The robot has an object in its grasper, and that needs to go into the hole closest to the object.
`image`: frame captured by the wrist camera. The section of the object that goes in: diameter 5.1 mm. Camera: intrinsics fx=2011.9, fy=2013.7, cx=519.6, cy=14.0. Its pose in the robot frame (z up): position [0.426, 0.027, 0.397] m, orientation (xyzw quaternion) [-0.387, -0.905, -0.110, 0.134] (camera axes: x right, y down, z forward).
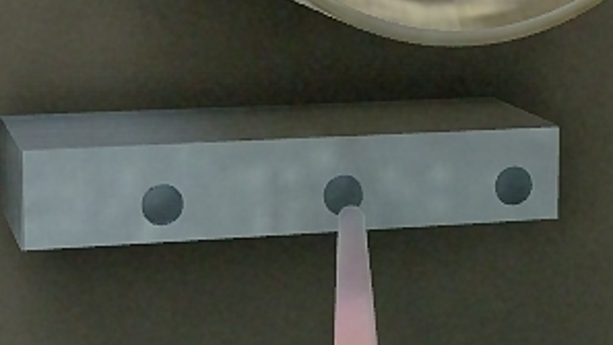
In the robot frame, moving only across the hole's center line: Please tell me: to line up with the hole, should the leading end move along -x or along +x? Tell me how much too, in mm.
-x, 2.0 mm
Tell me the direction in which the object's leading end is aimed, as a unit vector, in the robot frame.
[-0.16, 0.19, -0.97]
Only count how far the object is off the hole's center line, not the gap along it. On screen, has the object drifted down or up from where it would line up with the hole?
Down
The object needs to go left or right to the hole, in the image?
Left
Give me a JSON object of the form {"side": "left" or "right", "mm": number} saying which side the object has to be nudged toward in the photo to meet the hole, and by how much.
{"side": "left", "mm": 0.8}
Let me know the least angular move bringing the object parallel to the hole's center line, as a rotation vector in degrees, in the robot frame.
[-11, -9, 0]
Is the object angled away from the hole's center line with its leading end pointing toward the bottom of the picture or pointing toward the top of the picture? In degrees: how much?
Down, 1°
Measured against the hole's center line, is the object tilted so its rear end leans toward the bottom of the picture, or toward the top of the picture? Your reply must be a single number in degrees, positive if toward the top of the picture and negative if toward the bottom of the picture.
+1
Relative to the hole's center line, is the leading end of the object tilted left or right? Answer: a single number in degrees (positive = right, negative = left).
+14
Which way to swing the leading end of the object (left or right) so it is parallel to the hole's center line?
Left
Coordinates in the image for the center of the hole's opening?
(343, 195)
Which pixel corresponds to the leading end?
(351, 216)
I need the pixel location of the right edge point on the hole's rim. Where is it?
(363, 193)
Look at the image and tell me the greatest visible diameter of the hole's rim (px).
41 px
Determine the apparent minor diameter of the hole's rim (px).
39 px
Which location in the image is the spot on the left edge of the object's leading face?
(338, 216)
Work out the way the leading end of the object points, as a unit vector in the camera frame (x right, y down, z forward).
[-0.09, -0.08, 0.99]
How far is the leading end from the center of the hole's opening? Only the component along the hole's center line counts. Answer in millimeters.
2.9 mm
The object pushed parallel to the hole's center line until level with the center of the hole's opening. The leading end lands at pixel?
(347, 213)
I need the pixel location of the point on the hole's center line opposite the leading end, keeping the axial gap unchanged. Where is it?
(347, 197)
